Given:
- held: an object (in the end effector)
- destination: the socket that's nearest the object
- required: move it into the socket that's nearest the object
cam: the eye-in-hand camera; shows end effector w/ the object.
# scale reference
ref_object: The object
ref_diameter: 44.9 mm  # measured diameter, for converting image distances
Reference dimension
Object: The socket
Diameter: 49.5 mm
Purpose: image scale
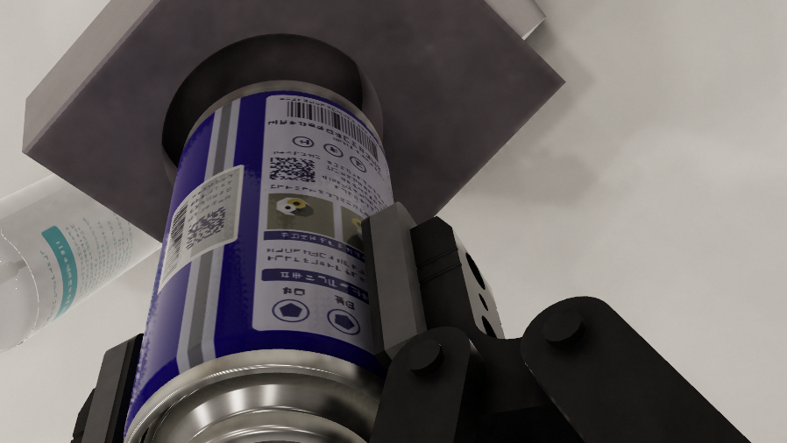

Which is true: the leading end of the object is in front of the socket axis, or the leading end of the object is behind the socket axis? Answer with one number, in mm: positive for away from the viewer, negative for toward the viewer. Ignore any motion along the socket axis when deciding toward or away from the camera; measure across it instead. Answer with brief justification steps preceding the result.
Leading end at [284, 172], socket at [275, 140]
Gap along the axis ≈ 7.6 mm
Pushed straight in, it lands at [278, 157]
Its miss has a component of 16.5 px away from the viewer
Scale that way ≈ 4.02 px/mm
Offset = 16.5 / 4.02 = 4.1 mm
Final answer: 4.1
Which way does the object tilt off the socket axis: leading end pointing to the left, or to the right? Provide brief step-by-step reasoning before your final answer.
Leading end at [284, 172]
50 mm back along its center line: [280, 313]
If it were straight, that would be at [337, 297]
The difference has a component of 58.3 px to the left
At about 5.73 px/mm, that's 58.3 / 5.73 = 10.2 mm
Its rear end leans asin(10.2 / 50) = 12° that way, so its leading end points to the right
Final answer: right
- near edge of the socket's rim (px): [233, 42]
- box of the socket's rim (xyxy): [162, 34, 383, 237]
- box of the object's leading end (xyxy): [180, 79, 385, 256]
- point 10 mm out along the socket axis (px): [283, 160]
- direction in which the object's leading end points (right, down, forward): [-0.06, -0.51, 0.86]
